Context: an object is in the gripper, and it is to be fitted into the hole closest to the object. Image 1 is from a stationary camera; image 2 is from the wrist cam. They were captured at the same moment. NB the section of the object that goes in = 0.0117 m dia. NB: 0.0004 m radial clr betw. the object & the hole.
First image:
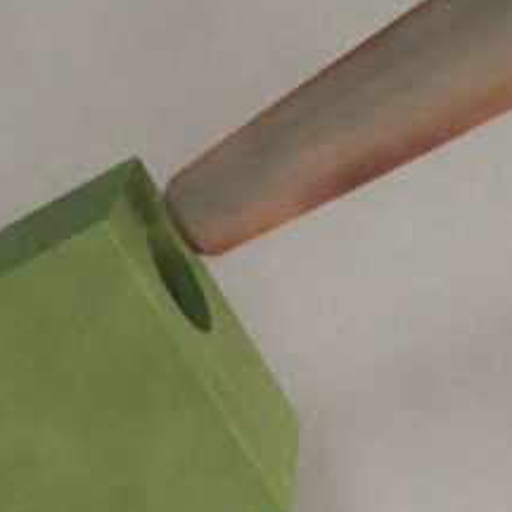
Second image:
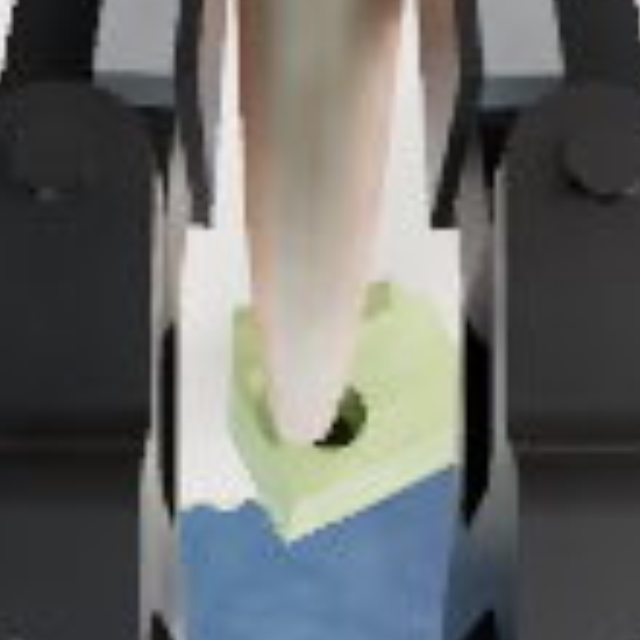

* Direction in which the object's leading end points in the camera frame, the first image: [-0.86, 0.49, 0.16]
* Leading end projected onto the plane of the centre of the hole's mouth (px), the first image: (155, 238)
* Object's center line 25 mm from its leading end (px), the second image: (305, 360)

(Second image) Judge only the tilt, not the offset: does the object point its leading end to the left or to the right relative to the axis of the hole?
Right

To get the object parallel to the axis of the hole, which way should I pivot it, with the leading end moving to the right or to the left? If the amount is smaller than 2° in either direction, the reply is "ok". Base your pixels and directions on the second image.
Left
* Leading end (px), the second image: (302, 419)
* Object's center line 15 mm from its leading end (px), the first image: (307, 150)
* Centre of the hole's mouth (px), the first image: (179, 278)
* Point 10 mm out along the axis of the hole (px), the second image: (334, 394)
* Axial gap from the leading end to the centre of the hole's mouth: 3.1 mm
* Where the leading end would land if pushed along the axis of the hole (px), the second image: (301, 424)

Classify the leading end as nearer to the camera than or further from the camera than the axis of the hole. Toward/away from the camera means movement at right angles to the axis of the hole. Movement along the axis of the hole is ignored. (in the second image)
Nearer

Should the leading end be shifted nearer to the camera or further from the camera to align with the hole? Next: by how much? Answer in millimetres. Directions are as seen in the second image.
3.0 mm further
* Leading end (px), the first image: (181, 225)

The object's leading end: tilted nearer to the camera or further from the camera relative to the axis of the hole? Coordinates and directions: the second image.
Nearer

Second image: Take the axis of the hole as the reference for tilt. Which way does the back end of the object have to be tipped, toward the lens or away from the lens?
Toward the lens
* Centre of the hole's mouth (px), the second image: (328, 413)
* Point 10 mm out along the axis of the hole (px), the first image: (263, 233)
